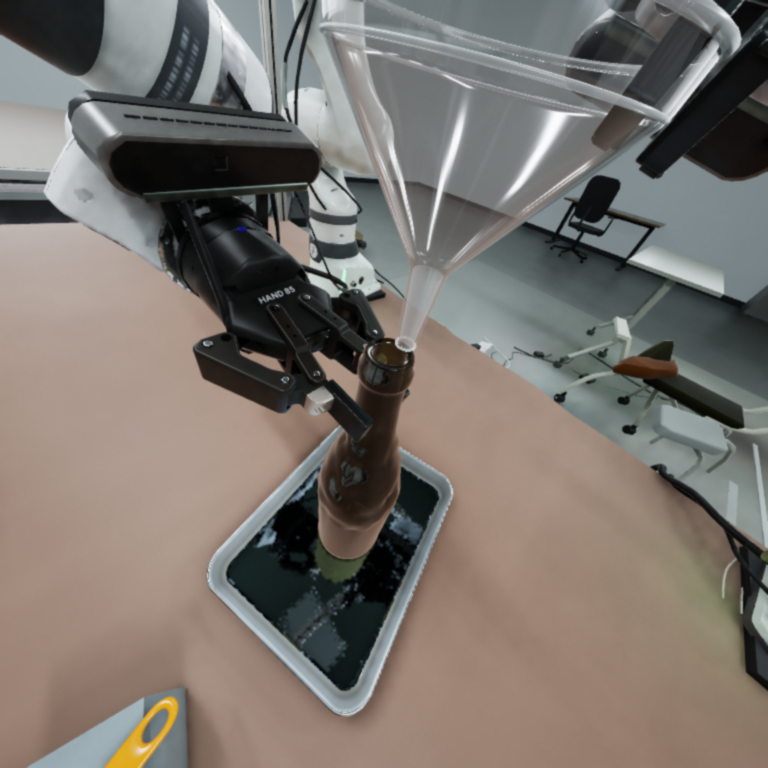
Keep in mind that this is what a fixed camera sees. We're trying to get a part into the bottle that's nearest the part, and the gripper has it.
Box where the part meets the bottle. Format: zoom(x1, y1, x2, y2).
zoom(340, 260, 480, 400)
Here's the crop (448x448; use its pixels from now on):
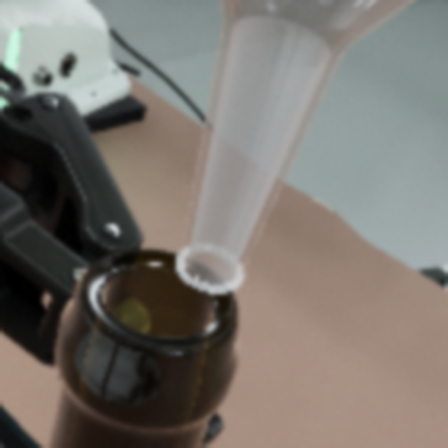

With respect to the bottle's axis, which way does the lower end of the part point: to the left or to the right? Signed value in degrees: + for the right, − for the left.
-1

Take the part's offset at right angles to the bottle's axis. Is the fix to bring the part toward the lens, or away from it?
Toward the lens, 7.6 mm.

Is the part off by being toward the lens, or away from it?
Away from the lens, 7.6 mm.

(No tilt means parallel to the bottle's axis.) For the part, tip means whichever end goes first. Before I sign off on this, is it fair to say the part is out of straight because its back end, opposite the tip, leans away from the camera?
No

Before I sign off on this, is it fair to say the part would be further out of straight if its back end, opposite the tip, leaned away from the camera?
No

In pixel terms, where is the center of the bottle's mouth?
[160, 297]

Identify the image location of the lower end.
[208, 271]

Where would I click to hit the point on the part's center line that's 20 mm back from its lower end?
[238, 177]

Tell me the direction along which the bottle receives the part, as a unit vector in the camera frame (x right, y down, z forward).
[-0.17, 0.70, 0.70]

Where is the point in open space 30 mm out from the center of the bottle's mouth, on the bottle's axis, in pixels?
[198, 139]

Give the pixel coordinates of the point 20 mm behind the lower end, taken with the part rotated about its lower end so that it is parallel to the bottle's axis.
[237, 172]
